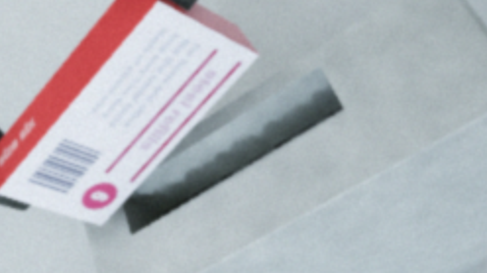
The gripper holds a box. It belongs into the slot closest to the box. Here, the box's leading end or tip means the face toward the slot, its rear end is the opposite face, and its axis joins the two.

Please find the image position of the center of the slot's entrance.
[222, 153]
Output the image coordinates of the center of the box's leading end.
[167, 128]
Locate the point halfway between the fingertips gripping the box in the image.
[110, 101]
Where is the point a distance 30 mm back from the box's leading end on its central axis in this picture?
[84, 93]
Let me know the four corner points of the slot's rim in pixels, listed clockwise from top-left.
[118, 191], [320, 65], [344, 108], [131, 235]
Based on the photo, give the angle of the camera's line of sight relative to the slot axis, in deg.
36.0°
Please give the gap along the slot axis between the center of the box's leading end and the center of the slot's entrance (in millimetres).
7 mm
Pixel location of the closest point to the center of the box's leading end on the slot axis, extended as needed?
[207, 144]
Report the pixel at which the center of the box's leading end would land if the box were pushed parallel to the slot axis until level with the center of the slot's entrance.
[182, 137]
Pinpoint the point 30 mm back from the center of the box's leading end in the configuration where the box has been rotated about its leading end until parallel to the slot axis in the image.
[99, 86]
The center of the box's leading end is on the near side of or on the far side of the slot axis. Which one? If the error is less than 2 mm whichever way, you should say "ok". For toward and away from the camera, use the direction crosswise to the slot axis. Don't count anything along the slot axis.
Far side
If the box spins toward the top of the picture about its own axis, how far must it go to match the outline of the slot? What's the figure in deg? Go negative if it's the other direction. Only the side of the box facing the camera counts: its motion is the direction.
-10.4
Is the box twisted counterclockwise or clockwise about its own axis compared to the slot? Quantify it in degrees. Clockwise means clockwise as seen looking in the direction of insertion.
Counterclockwise, 10.4°
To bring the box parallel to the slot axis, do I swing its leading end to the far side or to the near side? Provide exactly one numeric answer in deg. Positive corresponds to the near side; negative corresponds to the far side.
-7.0
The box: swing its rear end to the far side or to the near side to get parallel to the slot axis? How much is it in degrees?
Near side, 7.0°
